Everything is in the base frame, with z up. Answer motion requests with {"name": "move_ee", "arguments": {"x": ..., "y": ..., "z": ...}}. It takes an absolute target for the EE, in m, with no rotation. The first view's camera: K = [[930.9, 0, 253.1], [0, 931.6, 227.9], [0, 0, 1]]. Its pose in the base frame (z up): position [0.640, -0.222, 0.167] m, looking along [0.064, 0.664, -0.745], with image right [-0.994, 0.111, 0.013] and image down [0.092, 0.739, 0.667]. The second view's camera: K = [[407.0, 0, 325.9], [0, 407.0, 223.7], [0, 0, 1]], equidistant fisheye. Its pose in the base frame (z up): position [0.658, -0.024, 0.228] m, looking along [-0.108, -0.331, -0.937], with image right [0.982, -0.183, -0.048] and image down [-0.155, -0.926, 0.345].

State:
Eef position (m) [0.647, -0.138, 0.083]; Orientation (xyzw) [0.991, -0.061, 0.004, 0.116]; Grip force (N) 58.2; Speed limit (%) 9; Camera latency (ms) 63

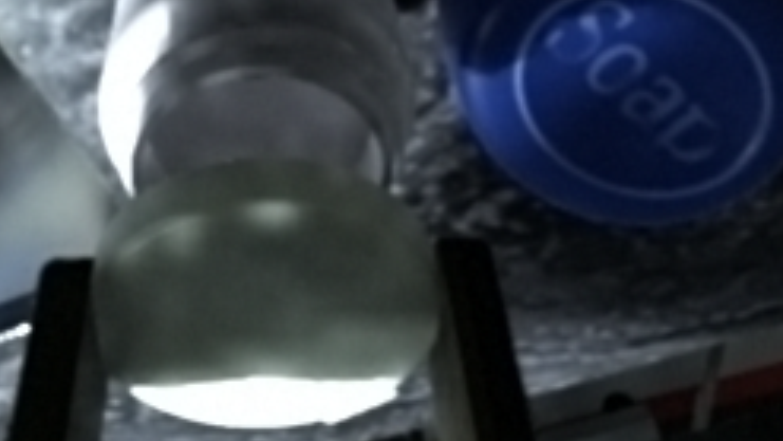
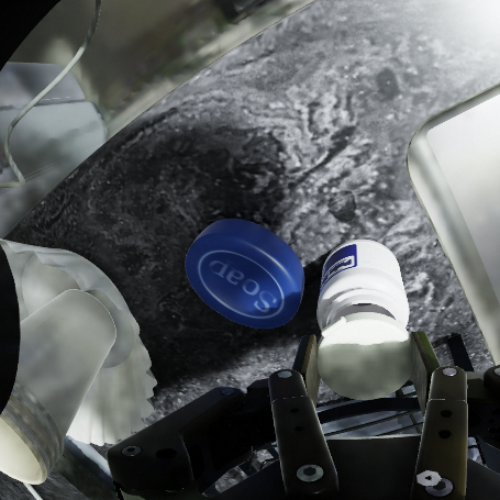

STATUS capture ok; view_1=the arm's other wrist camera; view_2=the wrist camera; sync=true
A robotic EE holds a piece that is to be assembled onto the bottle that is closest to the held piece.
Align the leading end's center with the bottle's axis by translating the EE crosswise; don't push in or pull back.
{"name": "move_ee", "arguments": {"x": 0.647, "y": -0.140, "z": 0.083}}
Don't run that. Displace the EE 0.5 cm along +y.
{"name": "move_ee", "arguments": {"x": 0.647, "y": -0.133, "z": 0.083}}
